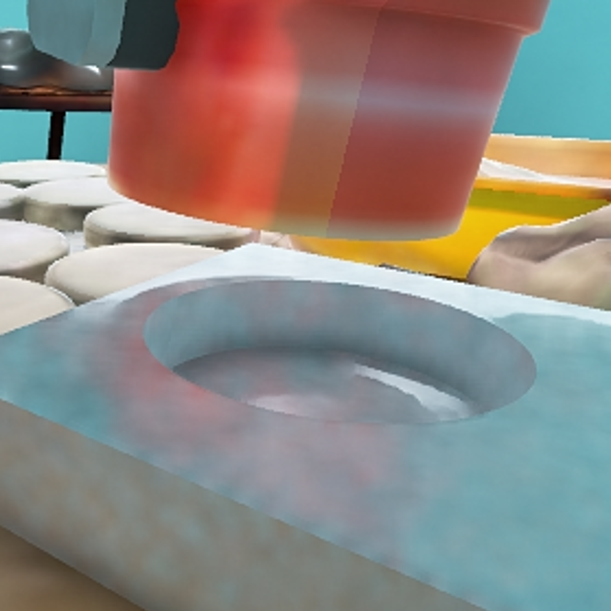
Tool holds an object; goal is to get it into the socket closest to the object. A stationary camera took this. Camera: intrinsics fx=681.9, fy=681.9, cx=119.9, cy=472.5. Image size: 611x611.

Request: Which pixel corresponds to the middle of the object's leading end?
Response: [277, 197]

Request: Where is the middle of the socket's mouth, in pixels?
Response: [328, 335]

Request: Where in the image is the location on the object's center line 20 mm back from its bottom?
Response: [301, 77]

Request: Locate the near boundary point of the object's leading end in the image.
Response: [263, 231]

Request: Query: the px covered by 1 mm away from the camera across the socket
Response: 1.9

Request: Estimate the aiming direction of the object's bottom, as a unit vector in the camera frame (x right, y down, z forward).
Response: [-0.09, 0.85, 0.53]

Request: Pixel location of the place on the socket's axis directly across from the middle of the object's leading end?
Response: [349, 217]

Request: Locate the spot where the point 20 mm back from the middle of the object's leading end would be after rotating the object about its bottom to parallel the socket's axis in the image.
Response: [292, 76]

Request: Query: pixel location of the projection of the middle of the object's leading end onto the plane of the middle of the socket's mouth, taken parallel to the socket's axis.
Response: [264, 305]

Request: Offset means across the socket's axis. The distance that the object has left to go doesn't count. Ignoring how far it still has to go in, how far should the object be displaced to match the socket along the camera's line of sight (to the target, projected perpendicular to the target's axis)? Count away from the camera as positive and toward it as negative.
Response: -14 mm

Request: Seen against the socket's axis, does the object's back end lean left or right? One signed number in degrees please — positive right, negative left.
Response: 4

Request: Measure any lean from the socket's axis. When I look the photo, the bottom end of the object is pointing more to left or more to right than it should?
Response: left

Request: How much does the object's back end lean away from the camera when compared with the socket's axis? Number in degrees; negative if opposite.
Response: 2

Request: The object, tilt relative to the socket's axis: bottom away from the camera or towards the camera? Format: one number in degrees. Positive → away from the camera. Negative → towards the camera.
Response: -2

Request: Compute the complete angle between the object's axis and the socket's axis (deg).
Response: 5
